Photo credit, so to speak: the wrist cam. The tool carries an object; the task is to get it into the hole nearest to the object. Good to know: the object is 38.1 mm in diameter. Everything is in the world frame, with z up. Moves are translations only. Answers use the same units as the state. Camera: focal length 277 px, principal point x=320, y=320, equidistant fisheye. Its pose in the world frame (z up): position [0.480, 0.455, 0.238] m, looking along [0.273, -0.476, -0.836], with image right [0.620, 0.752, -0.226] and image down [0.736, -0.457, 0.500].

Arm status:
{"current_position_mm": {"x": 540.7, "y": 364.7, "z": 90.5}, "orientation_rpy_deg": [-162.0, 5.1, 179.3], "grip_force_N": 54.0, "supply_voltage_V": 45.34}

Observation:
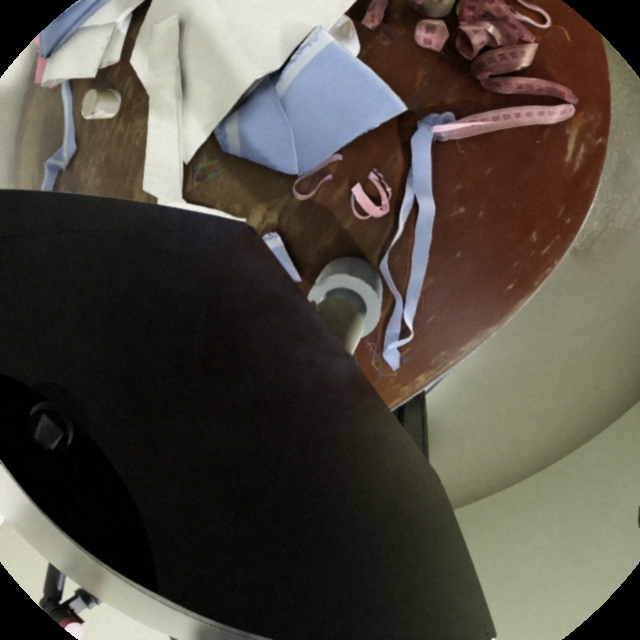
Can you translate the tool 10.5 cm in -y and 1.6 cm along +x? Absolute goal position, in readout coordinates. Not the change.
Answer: {"x": 556.7, "y": 259.7, "z": 90.5}

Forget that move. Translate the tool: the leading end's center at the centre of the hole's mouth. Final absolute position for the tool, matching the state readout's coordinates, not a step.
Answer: {"x": 543.8, "y": 360.9, "z": 64.5}
